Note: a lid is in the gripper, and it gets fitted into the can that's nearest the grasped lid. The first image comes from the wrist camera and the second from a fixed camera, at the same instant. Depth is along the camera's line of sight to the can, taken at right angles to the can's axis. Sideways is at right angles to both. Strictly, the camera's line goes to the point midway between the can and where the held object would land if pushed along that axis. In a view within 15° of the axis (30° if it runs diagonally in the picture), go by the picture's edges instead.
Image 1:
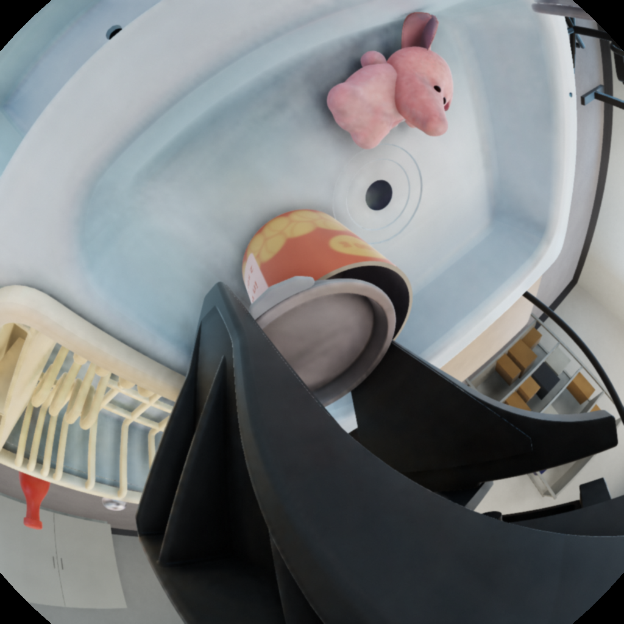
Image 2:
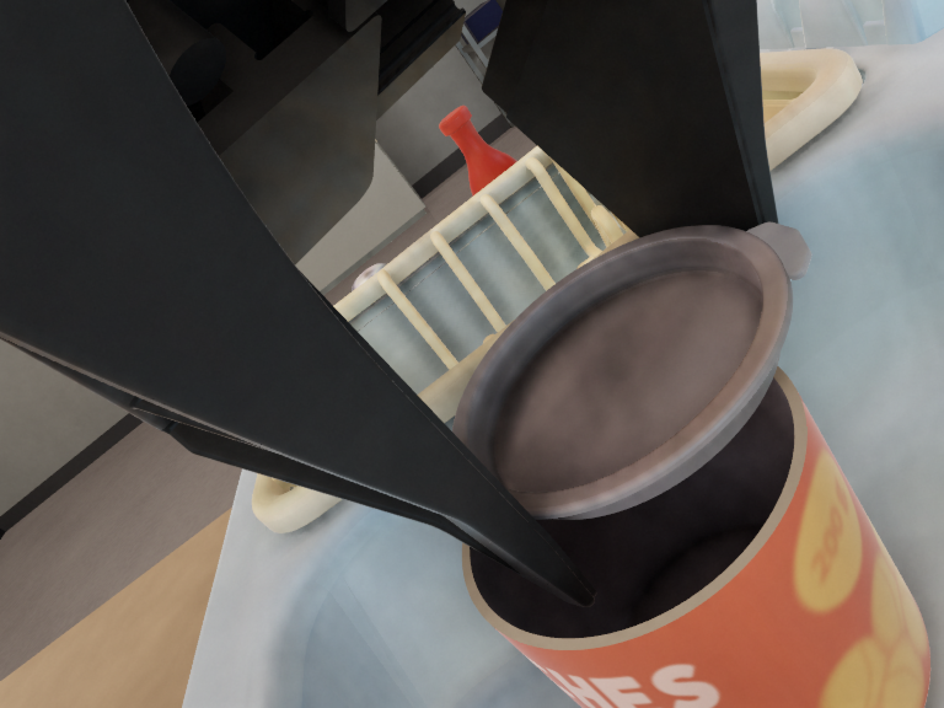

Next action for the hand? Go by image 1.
Tilt the lid's rear end 3° left, pivoting on its leading end. Move the lid 0.016 m right and 0.008 m away from the camera. Then slide it straight in.
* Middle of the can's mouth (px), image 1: [347, 331]
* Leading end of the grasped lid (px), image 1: [306, 349]
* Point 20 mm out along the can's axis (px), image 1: [373, 369]
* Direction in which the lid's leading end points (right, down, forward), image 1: [-0.43, -0.60, 0.67]
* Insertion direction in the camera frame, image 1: [-0.38, -0.61, 0.69]
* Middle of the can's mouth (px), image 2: [614, 474]
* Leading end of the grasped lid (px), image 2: [621, 384]
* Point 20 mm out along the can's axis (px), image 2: [548, 390]
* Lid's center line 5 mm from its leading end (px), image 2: [607, 365]
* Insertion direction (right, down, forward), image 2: [0.59, 0.71, 0.39]
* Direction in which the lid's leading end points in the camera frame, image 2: [0.61, 0.67, 0.44]
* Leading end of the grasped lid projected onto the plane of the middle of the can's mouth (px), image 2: [631, 397]
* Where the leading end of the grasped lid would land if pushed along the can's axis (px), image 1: [303, 342]
